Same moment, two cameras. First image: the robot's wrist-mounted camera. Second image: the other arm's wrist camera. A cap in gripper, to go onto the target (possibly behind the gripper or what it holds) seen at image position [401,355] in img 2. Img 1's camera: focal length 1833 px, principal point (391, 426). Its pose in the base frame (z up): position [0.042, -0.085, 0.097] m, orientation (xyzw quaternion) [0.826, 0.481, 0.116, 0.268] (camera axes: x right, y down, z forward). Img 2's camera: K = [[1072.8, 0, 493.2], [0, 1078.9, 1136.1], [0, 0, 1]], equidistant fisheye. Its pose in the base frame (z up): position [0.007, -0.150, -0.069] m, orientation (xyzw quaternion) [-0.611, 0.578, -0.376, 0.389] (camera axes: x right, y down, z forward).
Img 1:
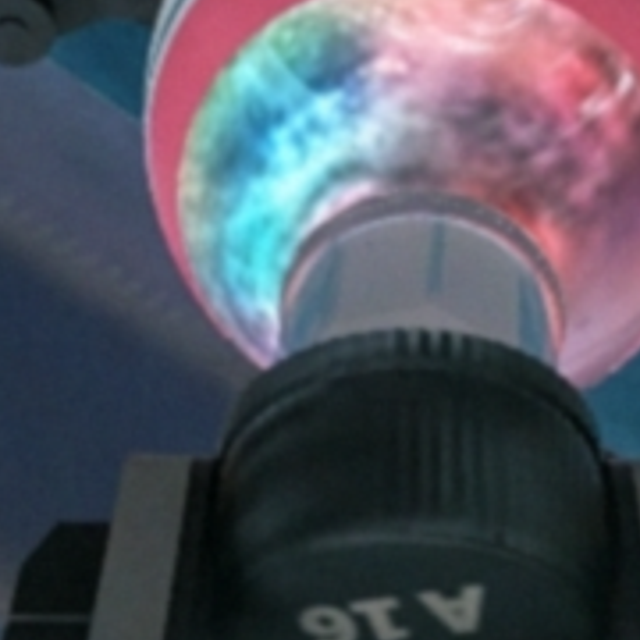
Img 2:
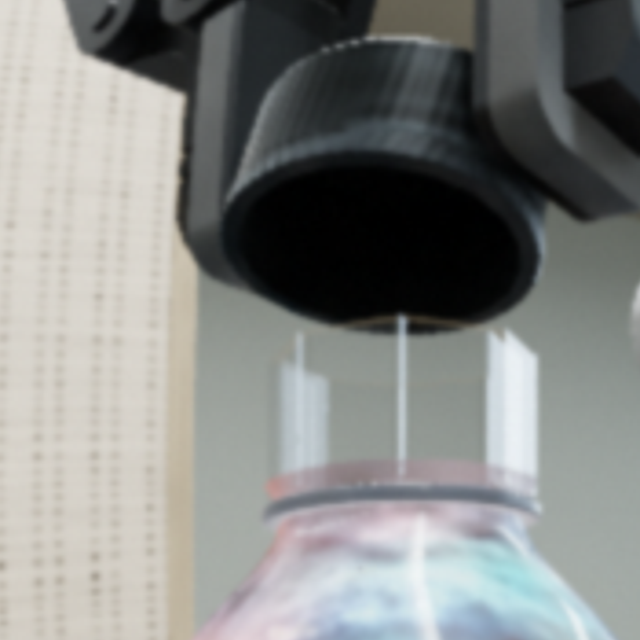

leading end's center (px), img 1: (409, 454)
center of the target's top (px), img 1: (412, 417)
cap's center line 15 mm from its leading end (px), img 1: (410, 609)
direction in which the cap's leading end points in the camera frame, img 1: [0.00, -0.78, 0.63]
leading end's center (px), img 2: (378, 253)
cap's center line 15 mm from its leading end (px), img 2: (402, 151)
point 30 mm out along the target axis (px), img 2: (407, 105)
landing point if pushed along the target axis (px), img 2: (376, 348)
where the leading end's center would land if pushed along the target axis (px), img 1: (416, 385)
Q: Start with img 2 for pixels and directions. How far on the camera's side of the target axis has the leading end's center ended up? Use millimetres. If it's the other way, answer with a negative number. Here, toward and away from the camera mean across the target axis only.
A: 2.4
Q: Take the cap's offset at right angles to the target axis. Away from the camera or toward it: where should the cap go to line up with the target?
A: Away from it
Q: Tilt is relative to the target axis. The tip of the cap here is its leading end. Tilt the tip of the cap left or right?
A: Right
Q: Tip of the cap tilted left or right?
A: Left
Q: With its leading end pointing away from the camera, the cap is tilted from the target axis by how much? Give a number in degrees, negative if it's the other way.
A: -16
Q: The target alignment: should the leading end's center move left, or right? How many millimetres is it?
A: right, 2.4 mm
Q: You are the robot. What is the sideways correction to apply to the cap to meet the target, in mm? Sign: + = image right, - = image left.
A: +2.4 mm
